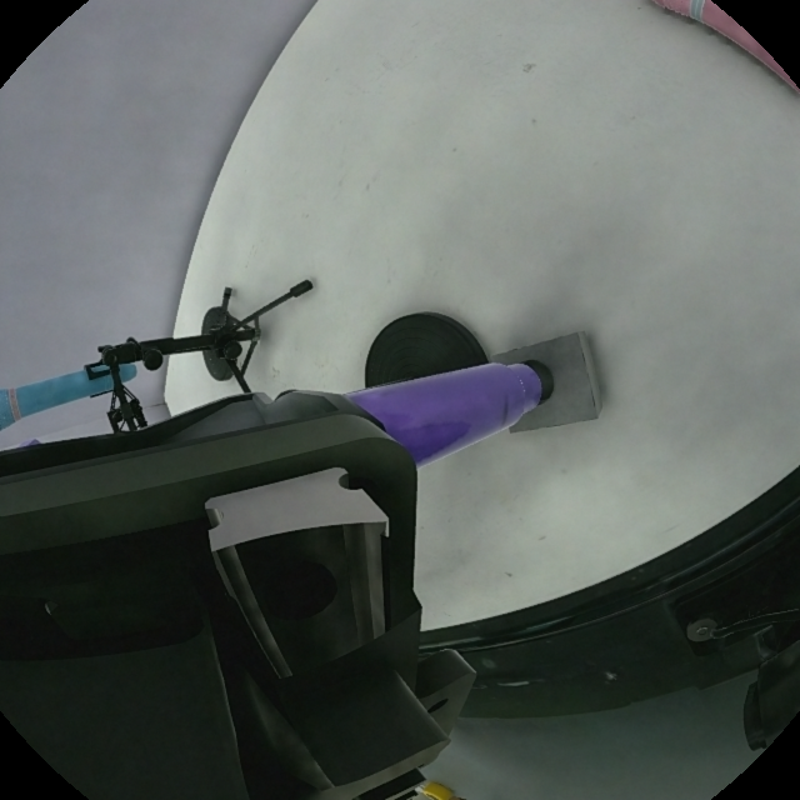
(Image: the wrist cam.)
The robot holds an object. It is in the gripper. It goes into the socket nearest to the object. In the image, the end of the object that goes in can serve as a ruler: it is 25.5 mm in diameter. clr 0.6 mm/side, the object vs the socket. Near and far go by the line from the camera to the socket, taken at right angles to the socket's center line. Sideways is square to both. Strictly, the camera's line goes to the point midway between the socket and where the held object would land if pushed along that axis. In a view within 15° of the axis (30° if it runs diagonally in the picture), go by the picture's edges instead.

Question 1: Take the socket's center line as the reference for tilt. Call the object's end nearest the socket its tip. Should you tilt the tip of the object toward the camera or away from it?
away
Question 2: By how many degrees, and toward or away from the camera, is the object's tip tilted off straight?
14 degrees, toward the camera.
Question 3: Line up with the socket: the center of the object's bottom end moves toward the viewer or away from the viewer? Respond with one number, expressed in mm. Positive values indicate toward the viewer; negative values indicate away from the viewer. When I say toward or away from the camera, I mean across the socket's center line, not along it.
-1
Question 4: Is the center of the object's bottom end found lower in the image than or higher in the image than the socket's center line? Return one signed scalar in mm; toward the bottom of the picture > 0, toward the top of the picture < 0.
0
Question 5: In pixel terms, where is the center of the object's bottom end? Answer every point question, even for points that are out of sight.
(522, 387)
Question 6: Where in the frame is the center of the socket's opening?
(531, 383)
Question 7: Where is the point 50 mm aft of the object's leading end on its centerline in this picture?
(456, 409)
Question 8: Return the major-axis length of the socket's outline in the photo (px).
47 px
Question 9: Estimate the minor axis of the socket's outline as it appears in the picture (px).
43 px
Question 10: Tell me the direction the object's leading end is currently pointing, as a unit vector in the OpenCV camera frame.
[0.79, -0.21, 0.57]
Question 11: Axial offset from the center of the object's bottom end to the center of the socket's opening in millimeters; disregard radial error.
19 mm
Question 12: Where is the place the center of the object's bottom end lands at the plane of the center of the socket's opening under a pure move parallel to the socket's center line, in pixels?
(532, 381)
